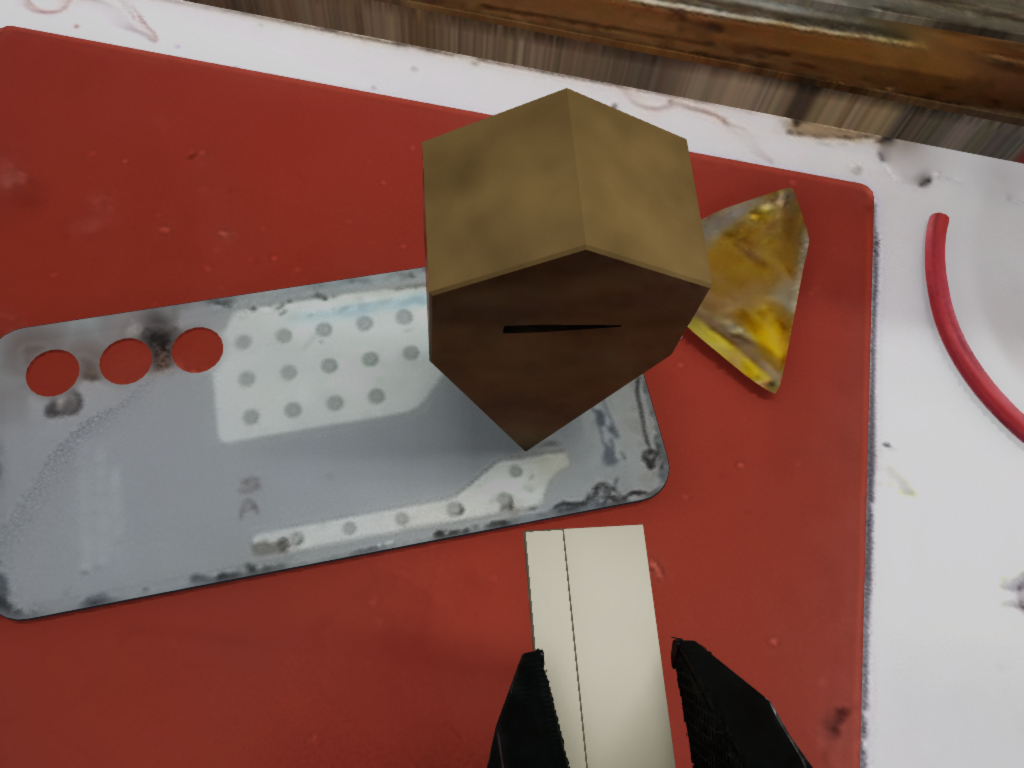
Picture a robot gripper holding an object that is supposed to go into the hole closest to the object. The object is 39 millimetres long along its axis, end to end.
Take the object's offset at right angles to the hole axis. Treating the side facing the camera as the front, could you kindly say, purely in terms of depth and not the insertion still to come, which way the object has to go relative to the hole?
Toward the back

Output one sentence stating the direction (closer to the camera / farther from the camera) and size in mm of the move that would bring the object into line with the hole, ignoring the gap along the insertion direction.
Move it 1.8 mm farther from the camera.

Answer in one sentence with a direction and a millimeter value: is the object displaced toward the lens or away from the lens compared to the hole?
It is displaced 1.8 mm toward the lens.
